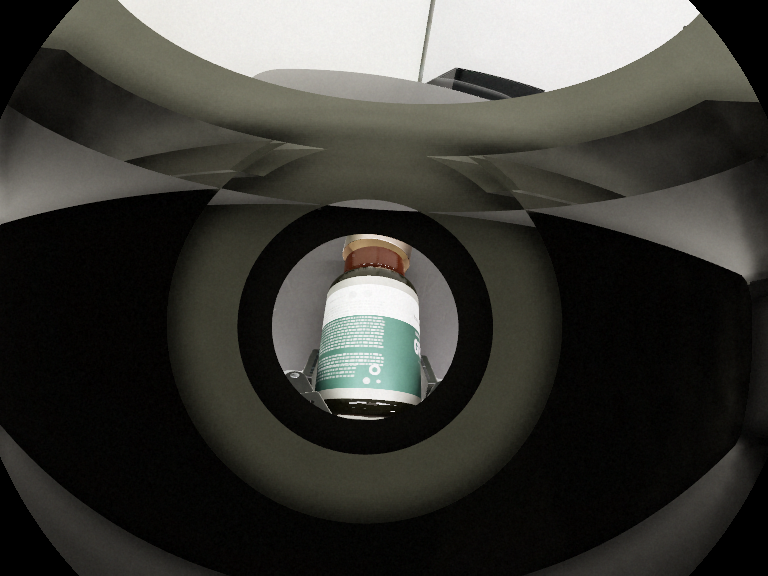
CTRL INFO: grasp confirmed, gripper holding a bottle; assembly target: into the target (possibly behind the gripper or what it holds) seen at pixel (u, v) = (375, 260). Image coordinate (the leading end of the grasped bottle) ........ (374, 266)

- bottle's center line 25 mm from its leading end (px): (372, 294)
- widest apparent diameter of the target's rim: 66 px
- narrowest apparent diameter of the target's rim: 38 px
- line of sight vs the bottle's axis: 52°
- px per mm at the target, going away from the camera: 0.7
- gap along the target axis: 5.8 mm
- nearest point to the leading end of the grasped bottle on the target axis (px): (374, 266)
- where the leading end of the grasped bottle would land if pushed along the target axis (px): (375, 260)
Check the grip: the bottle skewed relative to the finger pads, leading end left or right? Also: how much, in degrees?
0°
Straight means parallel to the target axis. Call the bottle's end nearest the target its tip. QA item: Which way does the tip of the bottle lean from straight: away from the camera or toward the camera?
The tip leans 5° away from the camera.
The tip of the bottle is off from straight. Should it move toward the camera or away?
toward
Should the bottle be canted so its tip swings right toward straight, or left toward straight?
Right
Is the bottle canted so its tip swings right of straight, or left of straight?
Left
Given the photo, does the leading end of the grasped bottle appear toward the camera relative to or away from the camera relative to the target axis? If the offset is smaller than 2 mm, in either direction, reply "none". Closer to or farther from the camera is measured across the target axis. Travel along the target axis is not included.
none
